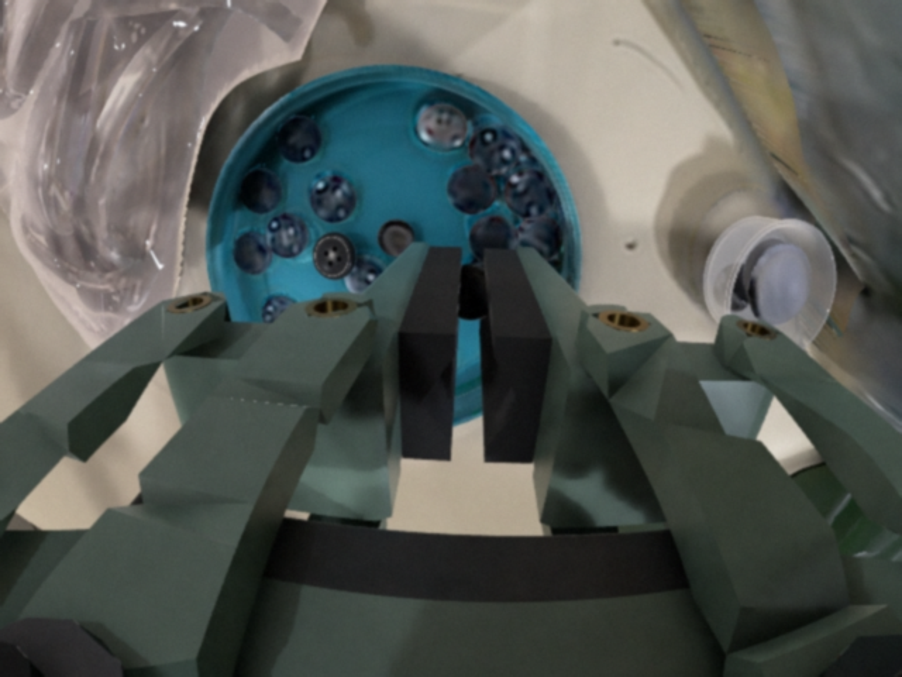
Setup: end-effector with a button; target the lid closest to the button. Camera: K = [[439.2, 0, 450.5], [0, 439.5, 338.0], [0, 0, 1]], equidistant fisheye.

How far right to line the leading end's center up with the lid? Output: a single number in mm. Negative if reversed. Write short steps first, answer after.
Leading end at (470, 291), lid at (379, 270)
Gap along the axis ≈ 3.9 mm
Pushed straight in, it lands at (470, 286)
Its miss has a component of 91.9 px right
Scale that way ≈ 3.99 px/mm
Offset = 91.9 / 3.99 = 23.0 mm
Answer: -23.0
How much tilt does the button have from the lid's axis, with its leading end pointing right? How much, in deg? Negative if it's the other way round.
3
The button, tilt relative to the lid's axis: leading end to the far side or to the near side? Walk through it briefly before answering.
If it were straight, the button would be seen about 18° from end-on
It's seen about 8° from end-on
Its rear end leans 18 - 8 = 10° to the near side, so its leading end points to the far side
Answer: Far side
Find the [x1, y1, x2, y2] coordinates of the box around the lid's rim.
[210, 71, 574, 429]
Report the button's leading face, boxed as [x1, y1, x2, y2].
[443, 263, 498, 318]
